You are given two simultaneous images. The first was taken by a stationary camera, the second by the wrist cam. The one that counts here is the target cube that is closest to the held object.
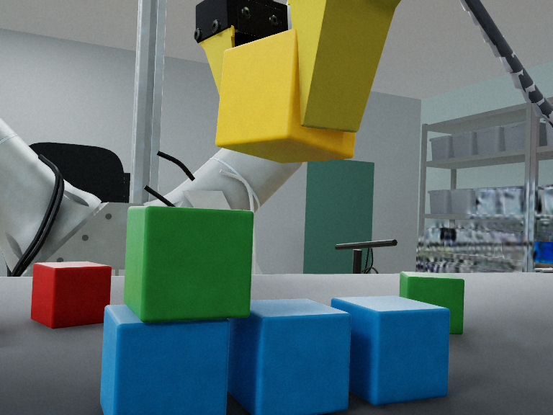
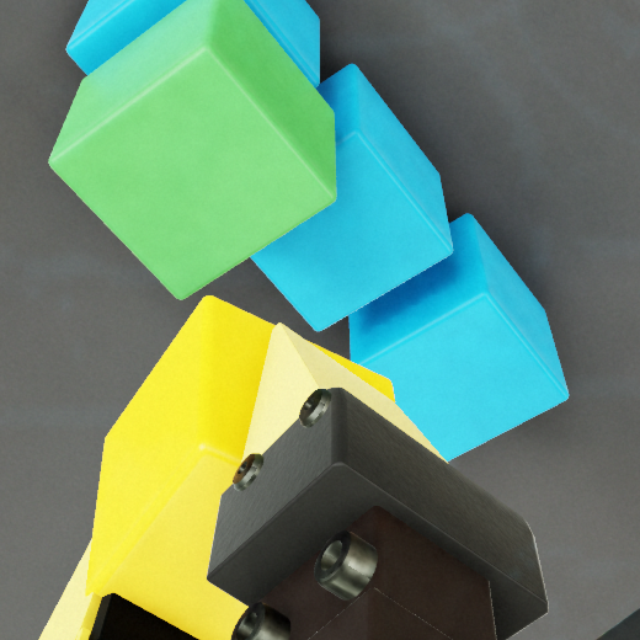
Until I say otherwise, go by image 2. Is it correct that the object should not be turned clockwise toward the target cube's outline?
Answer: No
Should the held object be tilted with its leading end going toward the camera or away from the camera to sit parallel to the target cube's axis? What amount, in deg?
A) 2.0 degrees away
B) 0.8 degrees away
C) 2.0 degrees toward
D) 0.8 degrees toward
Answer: A
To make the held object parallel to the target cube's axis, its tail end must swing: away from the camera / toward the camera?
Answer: Toward
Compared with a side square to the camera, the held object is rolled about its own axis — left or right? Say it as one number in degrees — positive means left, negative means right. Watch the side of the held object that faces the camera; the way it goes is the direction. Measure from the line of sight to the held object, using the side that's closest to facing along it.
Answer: -31.3
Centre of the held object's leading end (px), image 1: [284, 152]
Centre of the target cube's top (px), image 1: [287, 306]
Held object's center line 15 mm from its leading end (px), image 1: [288, 103]
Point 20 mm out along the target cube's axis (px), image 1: [289, 244]
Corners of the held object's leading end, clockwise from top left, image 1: [213, 146], [287, 137], [355, 159], [282, 164]
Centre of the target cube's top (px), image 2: [336, 237]
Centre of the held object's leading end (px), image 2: [246, 408]
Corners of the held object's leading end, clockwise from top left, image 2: [206, 289], [394, 378], [281, 512], [102, 437]
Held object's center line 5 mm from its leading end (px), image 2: [246, 432]
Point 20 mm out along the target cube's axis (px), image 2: [337, 301]
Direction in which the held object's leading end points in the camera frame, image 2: [-0.01, -0.55, 0.84]
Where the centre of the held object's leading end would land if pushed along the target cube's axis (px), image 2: [260, 235]
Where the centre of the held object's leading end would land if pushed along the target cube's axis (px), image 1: [278, 313]
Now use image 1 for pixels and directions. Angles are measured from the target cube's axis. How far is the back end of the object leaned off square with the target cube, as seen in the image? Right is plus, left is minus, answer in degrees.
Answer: 2.6°
